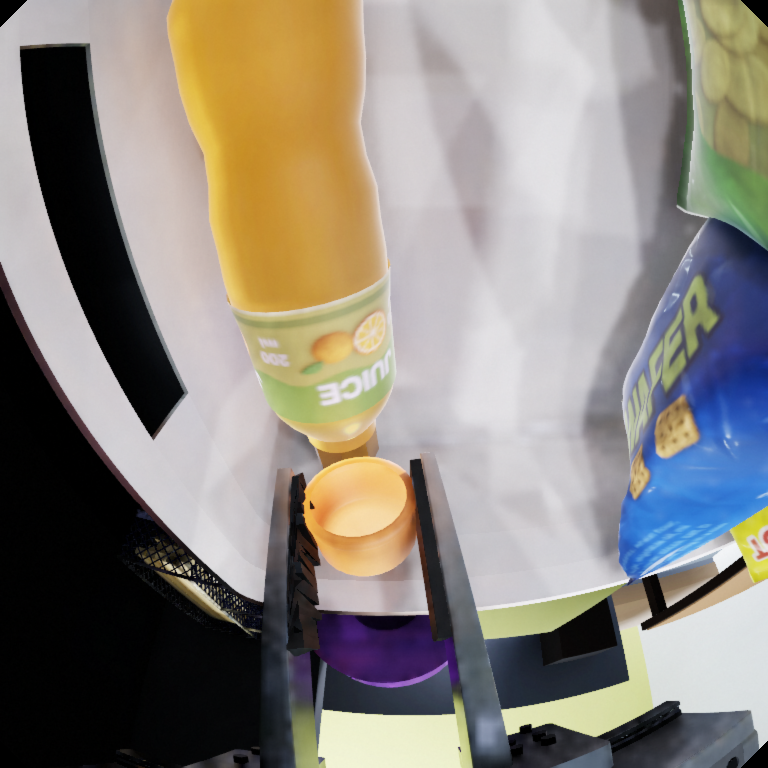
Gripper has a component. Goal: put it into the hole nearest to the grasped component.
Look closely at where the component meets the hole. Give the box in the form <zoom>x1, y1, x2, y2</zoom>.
<zoom>290, 440, 480, 630</zoom>
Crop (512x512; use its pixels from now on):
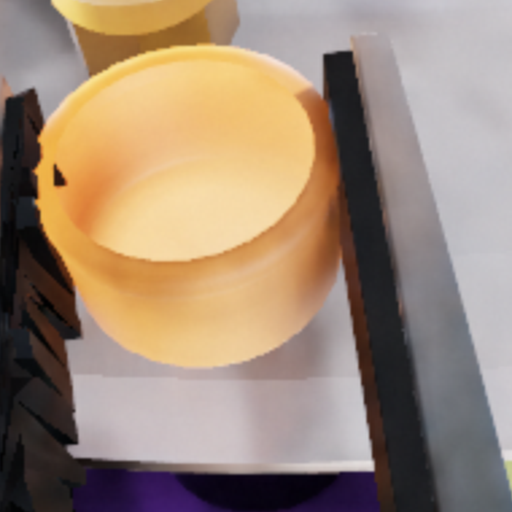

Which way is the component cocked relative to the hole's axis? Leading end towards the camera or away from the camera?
towards

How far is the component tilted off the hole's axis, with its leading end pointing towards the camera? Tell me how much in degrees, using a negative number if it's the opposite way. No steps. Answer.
7

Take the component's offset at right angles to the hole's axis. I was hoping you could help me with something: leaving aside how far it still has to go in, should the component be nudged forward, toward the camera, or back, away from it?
forward

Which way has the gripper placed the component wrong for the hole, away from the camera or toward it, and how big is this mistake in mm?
Away from the camera, 2.2 mm.
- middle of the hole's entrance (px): (256, 418)
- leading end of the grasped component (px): (209, 258)
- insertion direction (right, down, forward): [0.08, 0.78, 0.62]
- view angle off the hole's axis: 19 deg
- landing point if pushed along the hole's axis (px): (249, 407)
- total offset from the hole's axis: 2.3 mm
